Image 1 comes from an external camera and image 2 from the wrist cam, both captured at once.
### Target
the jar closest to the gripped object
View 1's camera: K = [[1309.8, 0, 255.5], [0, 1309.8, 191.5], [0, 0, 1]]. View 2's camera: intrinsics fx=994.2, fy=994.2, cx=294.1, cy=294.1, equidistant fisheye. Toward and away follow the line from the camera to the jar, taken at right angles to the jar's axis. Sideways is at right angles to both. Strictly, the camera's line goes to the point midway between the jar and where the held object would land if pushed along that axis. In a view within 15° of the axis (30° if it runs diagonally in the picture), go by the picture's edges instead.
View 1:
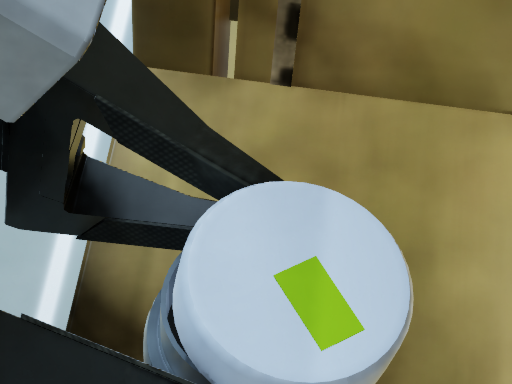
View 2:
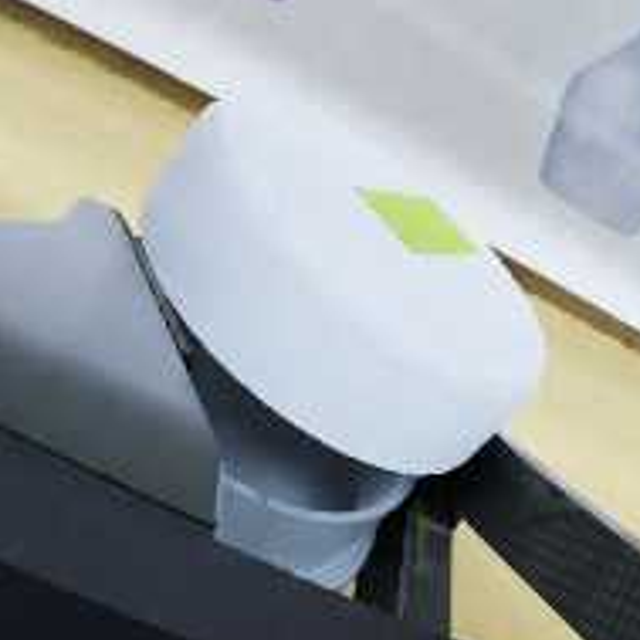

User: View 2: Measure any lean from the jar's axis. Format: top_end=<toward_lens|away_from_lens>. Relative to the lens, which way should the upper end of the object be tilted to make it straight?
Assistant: top_end=toward_lens
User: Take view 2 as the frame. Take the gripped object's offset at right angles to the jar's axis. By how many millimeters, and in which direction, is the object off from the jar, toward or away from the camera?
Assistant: 6.2 mm away from the camera
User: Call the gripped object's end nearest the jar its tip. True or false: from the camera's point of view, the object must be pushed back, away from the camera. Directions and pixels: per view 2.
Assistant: False
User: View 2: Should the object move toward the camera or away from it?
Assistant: toward
